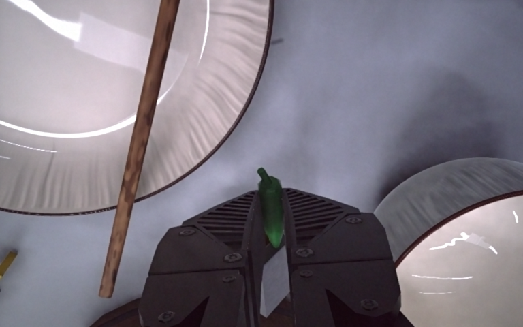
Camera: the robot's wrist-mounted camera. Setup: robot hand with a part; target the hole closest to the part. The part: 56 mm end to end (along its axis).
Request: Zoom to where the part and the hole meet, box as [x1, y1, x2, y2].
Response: [220, 180, 340, 300]
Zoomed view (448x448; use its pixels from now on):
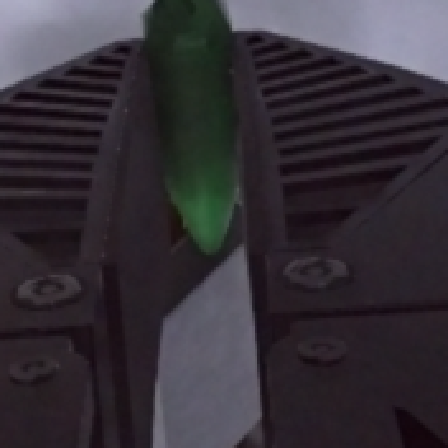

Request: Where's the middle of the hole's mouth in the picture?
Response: (141, 226)

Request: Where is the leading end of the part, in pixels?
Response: (210, 245)

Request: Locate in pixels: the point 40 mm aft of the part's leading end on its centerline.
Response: (189, 55)

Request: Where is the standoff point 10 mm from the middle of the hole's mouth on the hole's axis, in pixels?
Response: (135, 172)

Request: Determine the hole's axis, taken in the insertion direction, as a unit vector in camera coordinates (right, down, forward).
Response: [0.08, 0.86, 0.50]

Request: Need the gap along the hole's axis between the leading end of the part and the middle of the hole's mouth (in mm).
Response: 0.8 mm

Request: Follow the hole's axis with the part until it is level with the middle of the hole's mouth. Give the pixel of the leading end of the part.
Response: (210, 249)

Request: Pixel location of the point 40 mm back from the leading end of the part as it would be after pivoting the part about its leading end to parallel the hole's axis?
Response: (191, 1)

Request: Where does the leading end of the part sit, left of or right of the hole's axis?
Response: right

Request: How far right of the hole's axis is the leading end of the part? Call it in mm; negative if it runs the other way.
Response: 9.4

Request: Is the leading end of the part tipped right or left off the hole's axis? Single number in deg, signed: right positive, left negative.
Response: 2

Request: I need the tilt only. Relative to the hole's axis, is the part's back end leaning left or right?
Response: left

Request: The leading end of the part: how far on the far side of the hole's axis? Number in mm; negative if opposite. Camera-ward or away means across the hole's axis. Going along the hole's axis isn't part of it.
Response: -5.9

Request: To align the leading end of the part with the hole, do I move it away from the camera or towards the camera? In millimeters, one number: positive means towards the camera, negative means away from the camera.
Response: -5.9

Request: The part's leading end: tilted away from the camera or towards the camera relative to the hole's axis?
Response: away

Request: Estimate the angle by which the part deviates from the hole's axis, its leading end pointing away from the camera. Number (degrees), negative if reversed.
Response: 14
